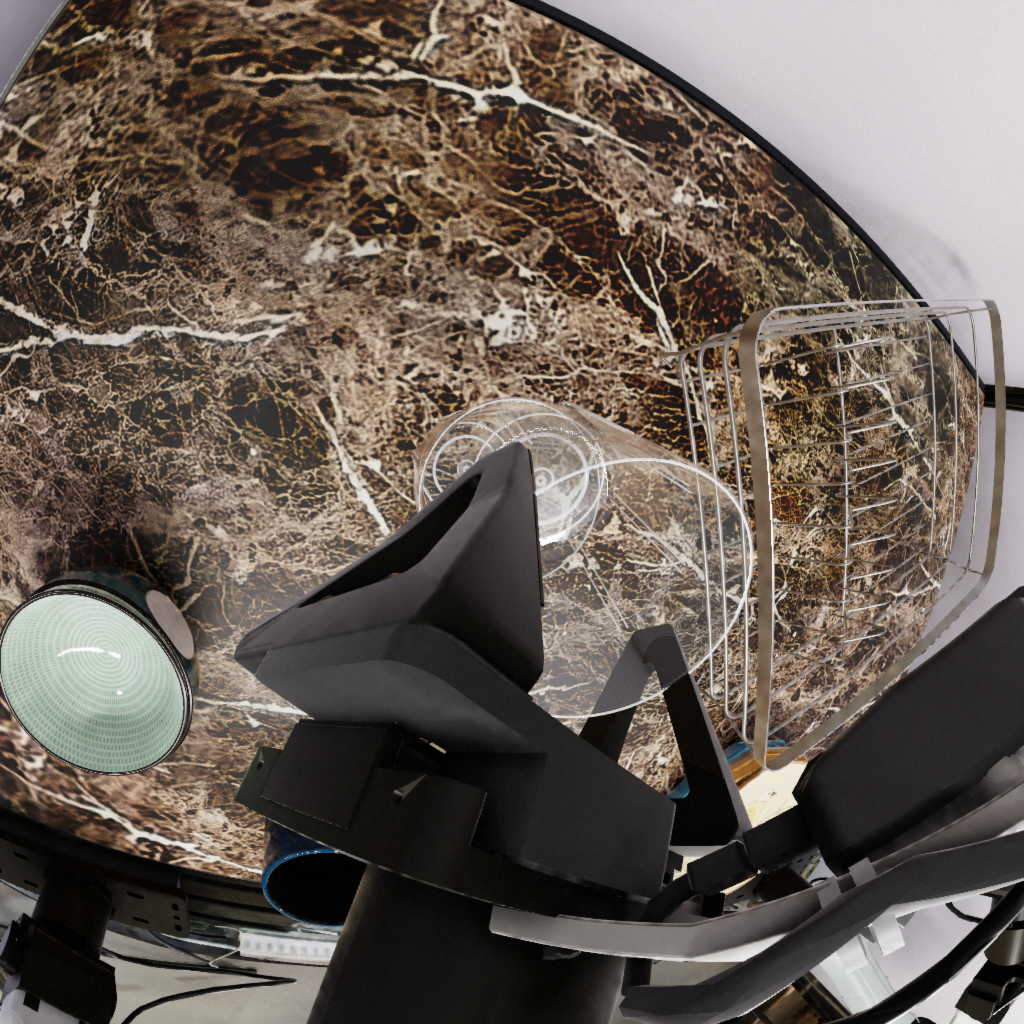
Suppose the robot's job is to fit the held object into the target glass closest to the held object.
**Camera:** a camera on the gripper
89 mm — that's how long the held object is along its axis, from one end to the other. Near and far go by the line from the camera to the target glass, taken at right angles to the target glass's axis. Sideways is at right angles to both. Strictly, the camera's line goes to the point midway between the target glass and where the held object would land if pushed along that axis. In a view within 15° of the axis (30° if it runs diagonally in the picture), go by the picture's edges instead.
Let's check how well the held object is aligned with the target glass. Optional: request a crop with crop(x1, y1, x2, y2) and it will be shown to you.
crop(320, 320, 760, 760)
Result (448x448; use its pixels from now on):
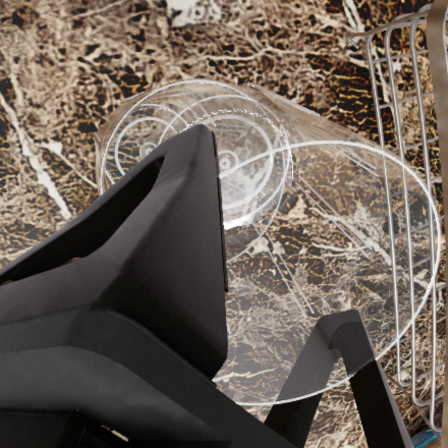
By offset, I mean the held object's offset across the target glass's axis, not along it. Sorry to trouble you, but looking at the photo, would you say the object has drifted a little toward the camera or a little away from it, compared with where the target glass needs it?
away
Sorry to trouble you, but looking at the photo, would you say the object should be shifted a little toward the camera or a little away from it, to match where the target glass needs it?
toward
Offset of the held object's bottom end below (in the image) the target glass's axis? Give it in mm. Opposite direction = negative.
-10.9
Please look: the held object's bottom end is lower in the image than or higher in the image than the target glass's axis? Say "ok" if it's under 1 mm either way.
higher
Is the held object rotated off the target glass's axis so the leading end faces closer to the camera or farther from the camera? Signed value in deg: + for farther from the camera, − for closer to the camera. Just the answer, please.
0.9
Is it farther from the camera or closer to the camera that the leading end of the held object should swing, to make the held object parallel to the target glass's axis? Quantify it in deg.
closer, 0.9°
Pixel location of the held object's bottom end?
(223, 161)
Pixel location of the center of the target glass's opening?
(198, 179)
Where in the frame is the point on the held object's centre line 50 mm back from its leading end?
(259, 221)
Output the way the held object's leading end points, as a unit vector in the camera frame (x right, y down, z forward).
[-0.18, -0.43, 0.88]
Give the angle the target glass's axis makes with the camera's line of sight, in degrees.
21.7°
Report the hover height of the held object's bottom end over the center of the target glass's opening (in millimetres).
13.3 mm
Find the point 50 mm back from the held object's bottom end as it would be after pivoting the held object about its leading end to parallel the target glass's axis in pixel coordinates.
(282, 185)
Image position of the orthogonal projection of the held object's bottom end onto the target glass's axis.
(208, 185)
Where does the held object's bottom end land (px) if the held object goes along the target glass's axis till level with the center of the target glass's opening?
(212, 157)
